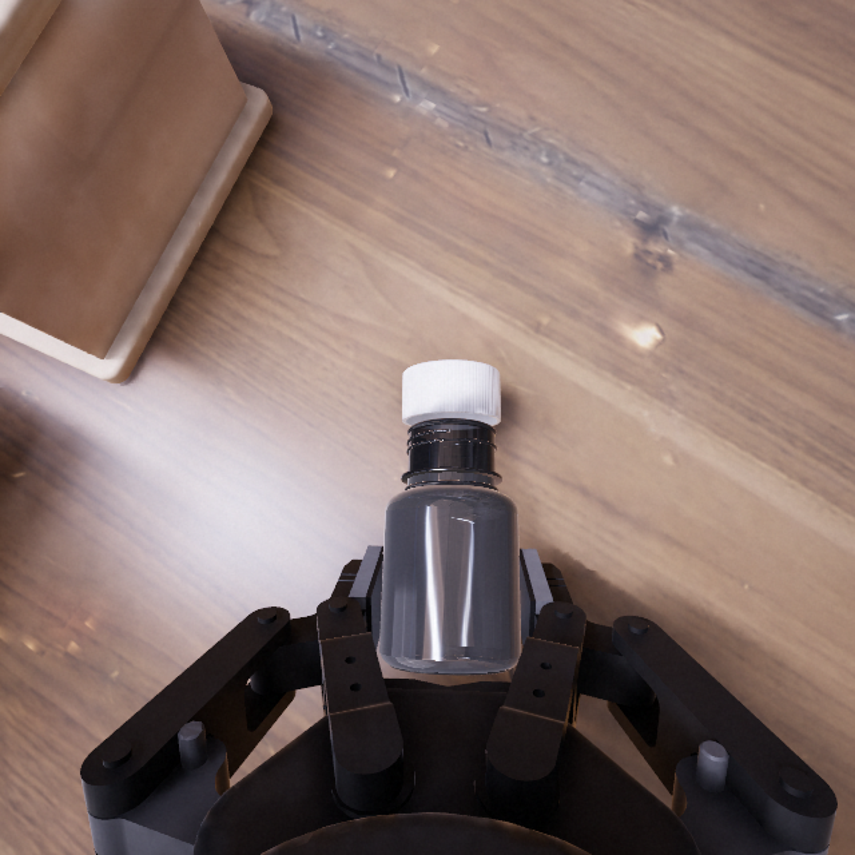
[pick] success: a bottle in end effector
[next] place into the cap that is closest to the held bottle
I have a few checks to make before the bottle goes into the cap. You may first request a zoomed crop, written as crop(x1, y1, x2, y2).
crop(260, 400, 600, 740)
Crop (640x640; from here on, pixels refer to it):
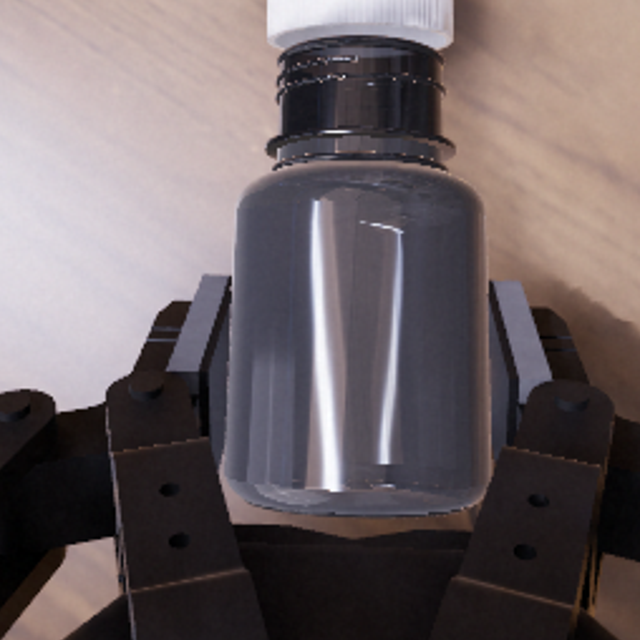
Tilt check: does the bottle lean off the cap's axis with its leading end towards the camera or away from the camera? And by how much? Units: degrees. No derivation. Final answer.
6° away
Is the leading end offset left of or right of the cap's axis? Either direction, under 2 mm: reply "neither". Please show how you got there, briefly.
Leading end at (360, 58), cap at (360, 41)
Gap along the axis ≈ 3.7 mm
Pushed straight in, it lands at (360, 40)
Its miss has a component of 0.6 px right
Scale that way ≈ 5.1 px/mm
Offset = 0.6 / 5.1 = 0.1 mm
Final answer: neither
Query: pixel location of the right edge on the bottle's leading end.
(444, 58)
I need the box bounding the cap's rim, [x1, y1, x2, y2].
[276, 24, 446, 56]
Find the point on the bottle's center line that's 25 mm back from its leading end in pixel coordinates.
(359, 185)
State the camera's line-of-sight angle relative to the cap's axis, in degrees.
79
